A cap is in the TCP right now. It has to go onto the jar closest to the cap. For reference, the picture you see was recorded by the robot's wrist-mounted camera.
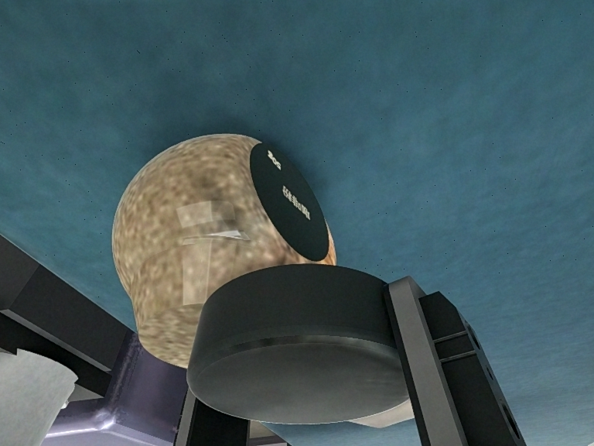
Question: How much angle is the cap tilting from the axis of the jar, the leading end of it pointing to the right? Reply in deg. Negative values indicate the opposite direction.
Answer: +2

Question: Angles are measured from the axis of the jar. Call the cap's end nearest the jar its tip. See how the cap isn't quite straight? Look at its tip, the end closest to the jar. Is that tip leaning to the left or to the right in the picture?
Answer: Right

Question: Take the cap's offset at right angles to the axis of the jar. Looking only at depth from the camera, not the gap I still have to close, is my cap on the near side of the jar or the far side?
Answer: It's on the near side.

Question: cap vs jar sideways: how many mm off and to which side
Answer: 28.4 mm, right

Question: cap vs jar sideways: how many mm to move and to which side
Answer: 28.4 mm, left
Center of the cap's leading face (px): [304, 327]
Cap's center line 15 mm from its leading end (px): [305, 376]
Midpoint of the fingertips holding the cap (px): [303, 336]
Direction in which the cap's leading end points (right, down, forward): [-0.01, -0.68, 0.73]
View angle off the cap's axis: 62°
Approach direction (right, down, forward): [-0.04, -0.70, 0.72]
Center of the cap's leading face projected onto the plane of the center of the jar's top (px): [304, 321]
